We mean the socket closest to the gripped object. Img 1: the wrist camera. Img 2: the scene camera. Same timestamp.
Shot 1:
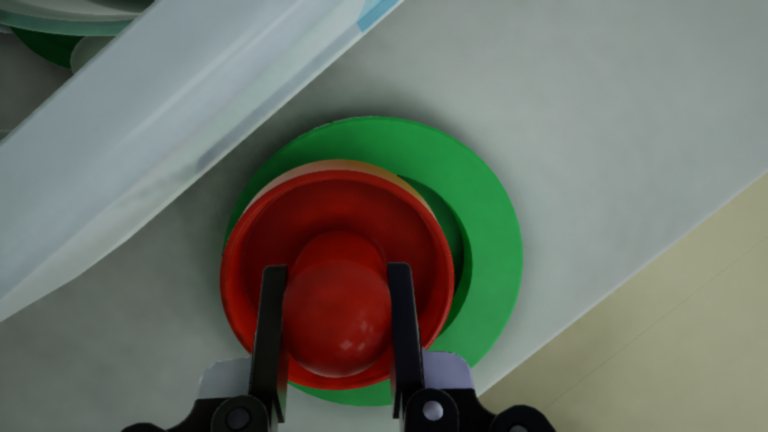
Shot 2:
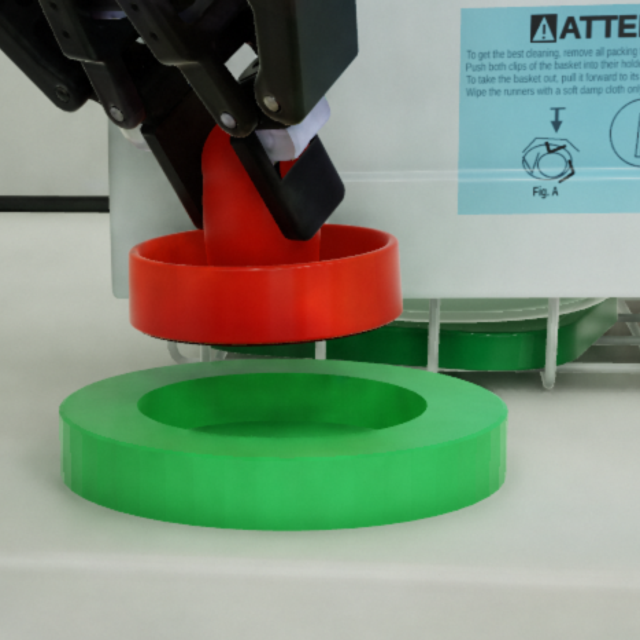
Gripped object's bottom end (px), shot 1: [339, 265]
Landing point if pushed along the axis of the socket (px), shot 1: [339, 250]
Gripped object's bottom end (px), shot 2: [265, 318]

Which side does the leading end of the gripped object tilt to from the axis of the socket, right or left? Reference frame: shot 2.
Right

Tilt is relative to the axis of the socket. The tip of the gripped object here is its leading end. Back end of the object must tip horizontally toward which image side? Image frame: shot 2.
Right
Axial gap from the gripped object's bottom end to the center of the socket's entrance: 20 mm
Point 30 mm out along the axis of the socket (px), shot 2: [281, 292]
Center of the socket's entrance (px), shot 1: [376, 270]

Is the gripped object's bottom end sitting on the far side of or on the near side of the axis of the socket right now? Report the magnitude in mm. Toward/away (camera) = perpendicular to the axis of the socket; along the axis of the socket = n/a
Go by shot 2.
Far side, 16 mm

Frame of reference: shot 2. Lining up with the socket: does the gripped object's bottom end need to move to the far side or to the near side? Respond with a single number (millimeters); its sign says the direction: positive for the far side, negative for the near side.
-16
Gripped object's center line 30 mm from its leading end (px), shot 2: [261, 209]
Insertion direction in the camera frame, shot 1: [-0.09, -0.20, 0.98]
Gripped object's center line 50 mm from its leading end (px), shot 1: [337, 329]
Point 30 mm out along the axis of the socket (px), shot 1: [382, 297]
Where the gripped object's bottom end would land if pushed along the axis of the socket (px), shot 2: [265, 389]

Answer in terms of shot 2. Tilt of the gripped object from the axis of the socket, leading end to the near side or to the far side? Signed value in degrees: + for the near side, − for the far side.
-1
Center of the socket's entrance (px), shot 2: [281, 402]

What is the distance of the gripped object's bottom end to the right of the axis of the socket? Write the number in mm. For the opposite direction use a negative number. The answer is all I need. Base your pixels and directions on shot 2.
-4

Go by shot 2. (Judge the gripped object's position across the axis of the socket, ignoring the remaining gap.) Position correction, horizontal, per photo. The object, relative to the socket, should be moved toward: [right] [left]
Right

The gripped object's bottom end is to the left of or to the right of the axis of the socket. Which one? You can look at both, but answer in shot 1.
Left

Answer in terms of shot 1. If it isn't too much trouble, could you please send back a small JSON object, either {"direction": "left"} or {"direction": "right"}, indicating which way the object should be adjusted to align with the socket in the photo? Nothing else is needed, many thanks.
{"direction": "right"}

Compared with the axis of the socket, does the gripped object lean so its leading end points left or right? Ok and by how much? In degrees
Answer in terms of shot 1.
Right, 1°
